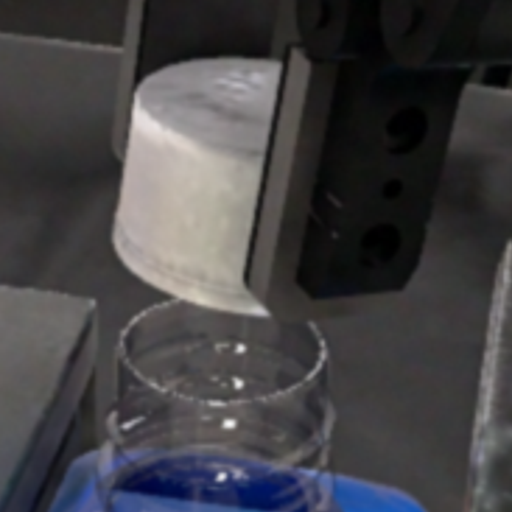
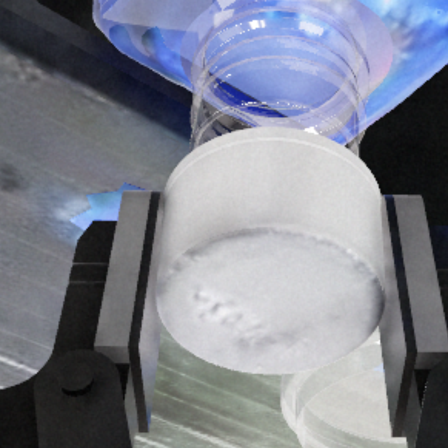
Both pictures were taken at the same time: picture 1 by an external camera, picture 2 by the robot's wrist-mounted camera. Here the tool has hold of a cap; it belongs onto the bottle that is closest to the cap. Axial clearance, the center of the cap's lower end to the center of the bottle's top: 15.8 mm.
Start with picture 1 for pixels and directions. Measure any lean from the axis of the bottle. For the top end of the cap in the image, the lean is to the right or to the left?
right
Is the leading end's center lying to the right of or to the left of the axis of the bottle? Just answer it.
right
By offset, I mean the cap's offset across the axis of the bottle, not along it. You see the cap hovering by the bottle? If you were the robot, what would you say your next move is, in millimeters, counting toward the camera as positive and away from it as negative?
+2 mm
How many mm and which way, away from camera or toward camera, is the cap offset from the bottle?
2 mm away from the camera.
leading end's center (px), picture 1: (248, 250)
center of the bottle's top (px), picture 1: (222, 345)
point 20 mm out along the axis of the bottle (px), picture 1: (225, 229)
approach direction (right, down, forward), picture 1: [0.01, 0.85, 0.52]
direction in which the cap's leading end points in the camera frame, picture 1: [-0.10, 0.86, 0.50]
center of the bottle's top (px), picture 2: (273, 161)
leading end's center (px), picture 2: (272, 210)
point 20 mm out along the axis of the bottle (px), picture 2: (269, 241)
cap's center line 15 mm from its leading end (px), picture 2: (270, 271)
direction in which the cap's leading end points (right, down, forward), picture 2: [0.02, -0.69, 0.72]
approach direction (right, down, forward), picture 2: [0.04, -0.76, 0.65]
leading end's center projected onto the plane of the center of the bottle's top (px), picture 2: (275, 148)
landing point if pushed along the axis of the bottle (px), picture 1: (245, 340)
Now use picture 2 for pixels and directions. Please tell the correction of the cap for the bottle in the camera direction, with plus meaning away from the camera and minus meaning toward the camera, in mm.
+4 mm
